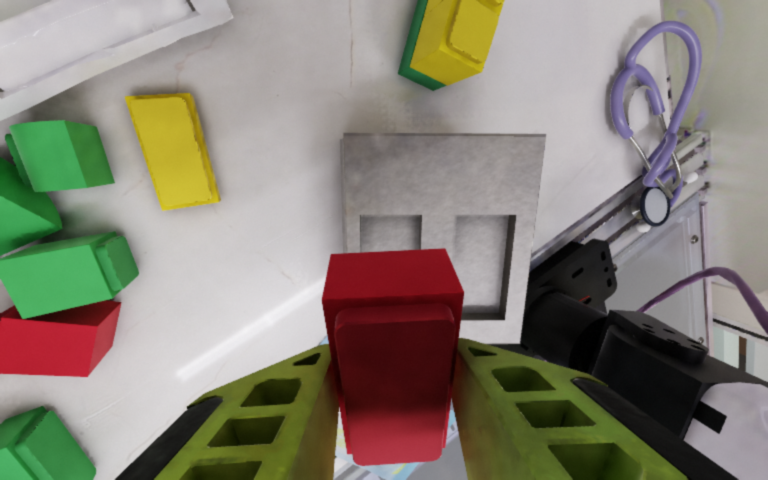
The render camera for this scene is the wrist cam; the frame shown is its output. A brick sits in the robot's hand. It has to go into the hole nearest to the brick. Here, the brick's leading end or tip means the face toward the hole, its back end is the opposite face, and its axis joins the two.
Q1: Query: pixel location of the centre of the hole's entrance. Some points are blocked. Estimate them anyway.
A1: (390, 270)
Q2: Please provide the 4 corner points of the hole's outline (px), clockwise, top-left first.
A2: (359, 214), (422, 214), (418, 320), (361, 321)
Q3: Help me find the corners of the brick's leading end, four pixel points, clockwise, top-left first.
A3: (330, 253), (445, 247), (434, 393), (349, 399)
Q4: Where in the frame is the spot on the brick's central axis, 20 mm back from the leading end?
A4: (395, 391)
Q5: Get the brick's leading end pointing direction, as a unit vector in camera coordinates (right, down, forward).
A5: [-0.05, -0.49, 0.87]
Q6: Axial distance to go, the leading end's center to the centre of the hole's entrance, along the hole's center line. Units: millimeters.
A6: 88 mm
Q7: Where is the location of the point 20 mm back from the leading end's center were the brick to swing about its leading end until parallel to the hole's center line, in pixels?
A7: (393, 376)
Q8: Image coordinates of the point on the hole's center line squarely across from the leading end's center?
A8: (400, 360)
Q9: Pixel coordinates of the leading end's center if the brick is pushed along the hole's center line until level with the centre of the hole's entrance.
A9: (385, 255)
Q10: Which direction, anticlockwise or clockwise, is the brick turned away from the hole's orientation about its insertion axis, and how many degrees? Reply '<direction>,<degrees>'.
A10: anticlockwise,2
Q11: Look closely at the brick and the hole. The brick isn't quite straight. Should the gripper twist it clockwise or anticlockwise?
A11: clockwise
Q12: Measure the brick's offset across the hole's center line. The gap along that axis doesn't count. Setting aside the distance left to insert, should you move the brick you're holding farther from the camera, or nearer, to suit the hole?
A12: Farther
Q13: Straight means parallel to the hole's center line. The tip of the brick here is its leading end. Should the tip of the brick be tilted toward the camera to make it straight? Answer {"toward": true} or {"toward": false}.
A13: {"toward": false}
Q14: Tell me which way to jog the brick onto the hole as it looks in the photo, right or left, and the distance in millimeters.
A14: Right, 2 millimeters
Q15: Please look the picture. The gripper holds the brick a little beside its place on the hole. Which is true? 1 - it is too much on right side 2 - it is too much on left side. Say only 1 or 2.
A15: 2
